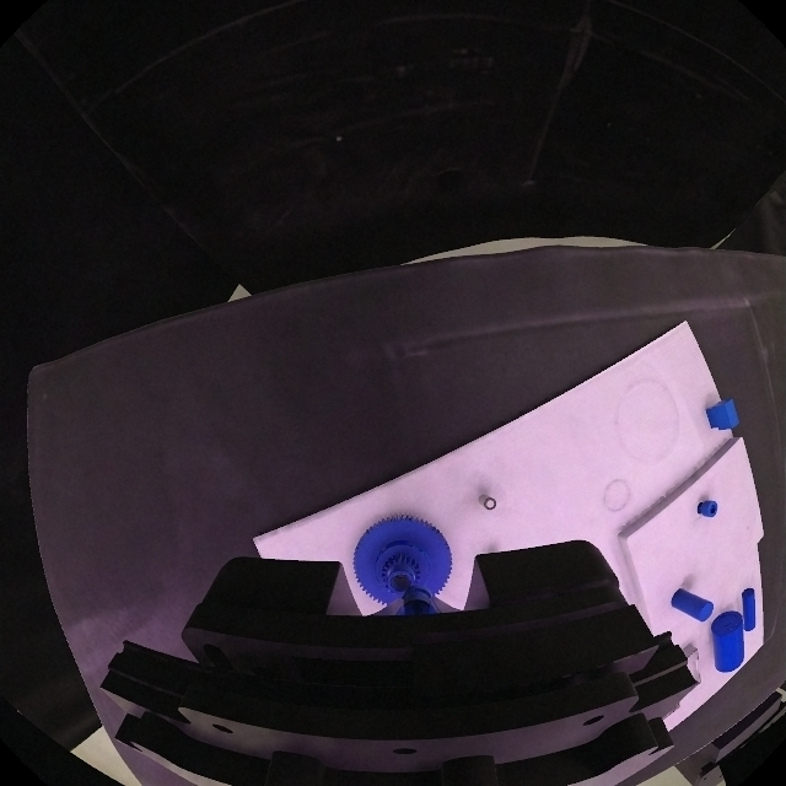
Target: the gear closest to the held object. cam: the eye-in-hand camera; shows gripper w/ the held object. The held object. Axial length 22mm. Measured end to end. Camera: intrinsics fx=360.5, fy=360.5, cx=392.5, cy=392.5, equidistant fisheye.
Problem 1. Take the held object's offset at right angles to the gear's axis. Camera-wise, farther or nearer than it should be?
Nearer

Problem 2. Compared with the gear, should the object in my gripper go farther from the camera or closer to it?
It should go farther from the camera.
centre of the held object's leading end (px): (416, 598)
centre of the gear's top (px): (400, 582)
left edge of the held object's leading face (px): (401, 598)
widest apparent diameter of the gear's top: 29 px
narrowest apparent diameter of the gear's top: 25 px
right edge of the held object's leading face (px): (432, 597)
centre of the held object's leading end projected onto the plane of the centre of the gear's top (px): (415, 579)
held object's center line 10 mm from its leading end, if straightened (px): (417, 606)
